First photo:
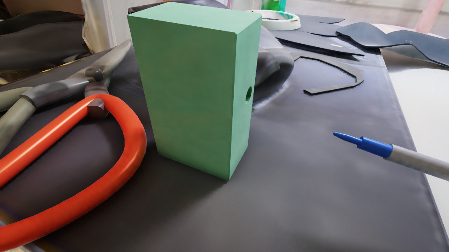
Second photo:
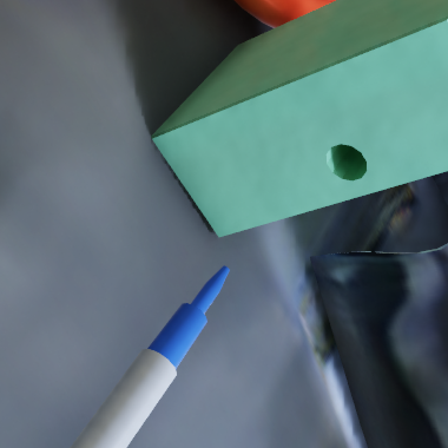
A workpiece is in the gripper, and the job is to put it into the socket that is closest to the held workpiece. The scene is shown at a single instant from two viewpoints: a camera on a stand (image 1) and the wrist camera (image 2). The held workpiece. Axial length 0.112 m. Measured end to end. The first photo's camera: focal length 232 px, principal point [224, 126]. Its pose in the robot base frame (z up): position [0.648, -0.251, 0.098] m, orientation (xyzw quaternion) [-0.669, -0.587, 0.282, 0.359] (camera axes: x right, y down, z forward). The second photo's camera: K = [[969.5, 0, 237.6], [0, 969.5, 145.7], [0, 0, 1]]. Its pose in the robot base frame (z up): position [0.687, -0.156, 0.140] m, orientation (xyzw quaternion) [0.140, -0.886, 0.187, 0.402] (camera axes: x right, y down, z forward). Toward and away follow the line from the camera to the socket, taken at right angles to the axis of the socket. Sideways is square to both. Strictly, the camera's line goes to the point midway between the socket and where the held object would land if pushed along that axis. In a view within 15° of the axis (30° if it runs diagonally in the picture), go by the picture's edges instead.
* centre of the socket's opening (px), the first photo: [248, 95]
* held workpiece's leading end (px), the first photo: [333, 133]
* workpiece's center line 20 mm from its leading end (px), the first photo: [393, 153]
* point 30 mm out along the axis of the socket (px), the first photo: [327, 114]
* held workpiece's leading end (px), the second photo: [225, 268]
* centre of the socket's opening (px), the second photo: [346, 162]
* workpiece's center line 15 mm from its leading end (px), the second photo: [170, 346]
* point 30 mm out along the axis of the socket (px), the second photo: [274, 274]
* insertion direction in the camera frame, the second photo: [0.43, -0.53, 0.73]
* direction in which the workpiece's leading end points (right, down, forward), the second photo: [0.49, -0.62, 0.62]
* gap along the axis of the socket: 33.6 mm
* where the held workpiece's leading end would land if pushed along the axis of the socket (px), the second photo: [313, 144]
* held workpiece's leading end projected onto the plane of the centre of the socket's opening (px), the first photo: [243, 109]

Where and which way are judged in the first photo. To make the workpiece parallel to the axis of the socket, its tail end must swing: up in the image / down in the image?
up

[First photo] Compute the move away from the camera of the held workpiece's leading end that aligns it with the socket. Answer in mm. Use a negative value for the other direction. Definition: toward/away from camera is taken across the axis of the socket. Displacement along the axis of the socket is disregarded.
2.1

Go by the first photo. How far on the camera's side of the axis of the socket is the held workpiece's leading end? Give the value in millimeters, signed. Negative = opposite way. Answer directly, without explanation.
2.1

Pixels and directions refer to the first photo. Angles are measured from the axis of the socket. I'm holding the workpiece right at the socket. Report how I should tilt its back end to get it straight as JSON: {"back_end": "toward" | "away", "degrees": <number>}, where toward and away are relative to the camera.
{"back_end": "toward", "degrees": 8}
